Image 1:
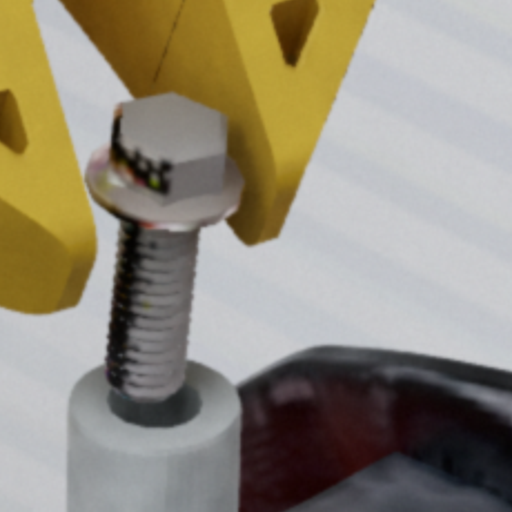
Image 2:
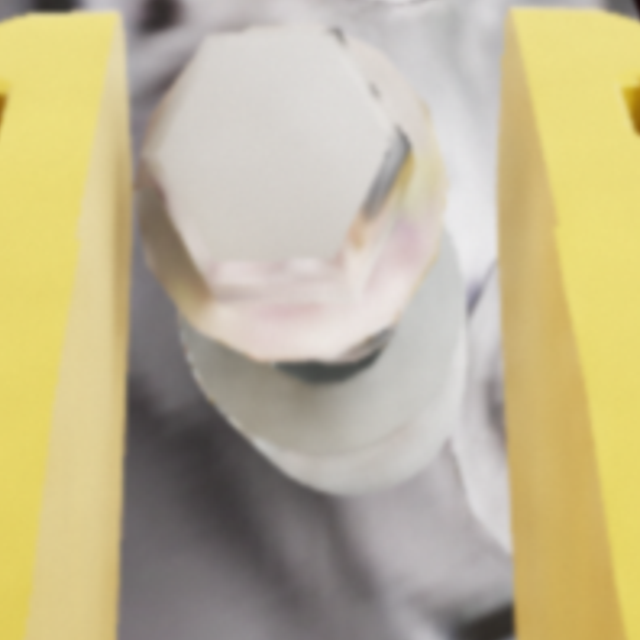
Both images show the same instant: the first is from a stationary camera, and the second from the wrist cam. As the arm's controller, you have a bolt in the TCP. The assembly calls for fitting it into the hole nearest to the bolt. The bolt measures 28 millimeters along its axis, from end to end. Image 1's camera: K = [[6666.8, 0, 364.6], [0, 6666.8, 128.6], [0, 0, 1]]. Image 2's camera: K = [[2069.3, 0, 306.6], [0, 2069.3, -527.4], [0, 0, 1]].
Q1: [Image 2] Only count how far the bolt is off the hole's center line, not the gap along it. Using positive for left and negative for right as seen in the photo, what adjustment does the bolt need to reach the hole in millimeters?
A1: +1 mm

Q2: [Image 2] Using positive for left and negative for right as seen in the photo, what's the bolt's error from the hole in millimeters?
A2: -1 mm

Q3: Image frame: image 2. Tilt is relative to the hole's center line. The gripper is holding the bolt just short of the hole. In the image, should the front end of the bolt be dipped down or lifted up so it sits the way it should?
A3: up

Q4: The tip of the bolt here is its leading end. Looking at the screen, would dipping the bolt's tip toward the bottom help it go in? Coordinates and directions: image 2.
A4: No

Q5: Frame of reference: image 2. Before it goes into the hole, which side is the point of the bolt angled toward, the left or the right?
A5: It's angled toward the right.
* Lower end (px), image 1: (143, 385)
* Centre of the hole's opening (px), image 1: (154, 401)
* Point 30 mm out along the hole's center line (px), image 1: (161, 109)
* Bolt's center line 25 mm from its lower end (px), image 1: (164, 147)
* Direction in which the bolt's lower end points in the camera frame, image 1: [-0.09, 0.84, 0.54]
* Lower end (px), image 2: (339, 292)
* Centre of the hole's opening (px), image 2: (320, 295)
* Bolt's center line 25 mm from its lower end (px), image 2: (285, 171)
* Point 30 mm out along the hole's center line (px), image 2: (275, 186)
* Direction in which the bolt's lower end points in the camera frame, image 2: [0.10, 0.53, 0.84]
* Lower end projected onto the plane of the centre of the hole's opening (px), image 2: (341, 297)
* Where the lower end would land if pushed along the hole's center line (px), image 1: (143, 403)

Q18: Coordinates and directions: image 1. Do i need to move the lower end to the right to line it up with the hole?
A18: Yes

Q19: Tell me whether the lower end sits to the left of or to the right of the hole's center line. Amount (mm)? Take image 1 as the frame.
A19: Left, 1 mm
